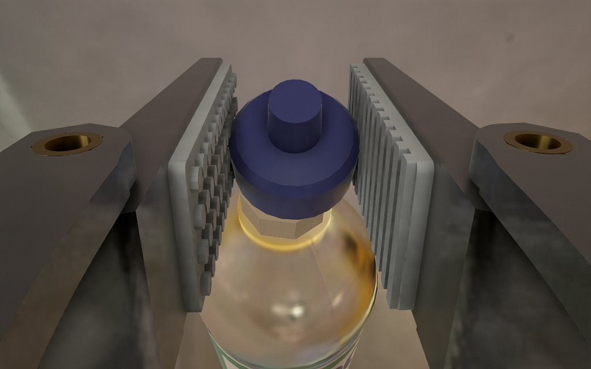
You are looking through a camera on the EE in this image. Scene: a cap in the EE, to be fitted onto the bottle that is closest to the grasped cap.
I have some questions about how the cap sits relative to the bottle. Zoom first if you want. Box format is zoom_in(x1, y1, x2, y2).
zoom_in(180, 0, 420, 240)
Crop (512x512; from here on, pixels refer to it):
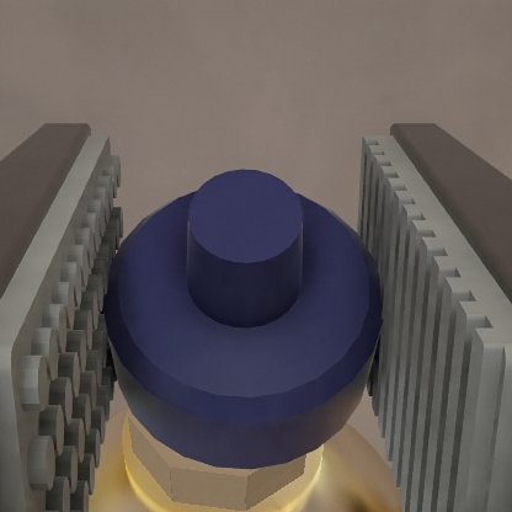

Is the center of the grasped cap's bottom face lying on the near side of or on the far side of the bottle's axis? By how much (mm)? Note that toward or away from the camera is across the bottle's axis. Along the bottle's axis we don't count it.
0.2 mm to the far side

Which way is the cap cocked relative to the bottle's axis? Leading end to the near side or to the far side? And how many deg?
10° to the far side

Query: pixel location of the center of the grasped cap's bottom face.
(242, 350)

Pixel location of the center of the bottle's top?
(223, 396)

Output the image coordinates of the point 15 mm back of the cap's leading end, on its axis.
(244, 264)

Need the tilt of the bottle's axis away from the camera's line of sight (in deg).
36

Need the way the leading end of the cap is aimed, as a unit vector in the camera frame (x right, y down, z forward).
[-0.01, 0.45, 0.90]

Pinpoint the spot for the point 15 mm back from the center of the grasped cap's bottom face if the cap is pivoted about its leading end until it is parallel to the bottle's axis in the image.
(244, 241)

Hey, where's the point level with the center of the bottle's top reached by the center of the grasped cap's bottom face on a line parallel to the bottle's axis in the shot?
(242, 395)
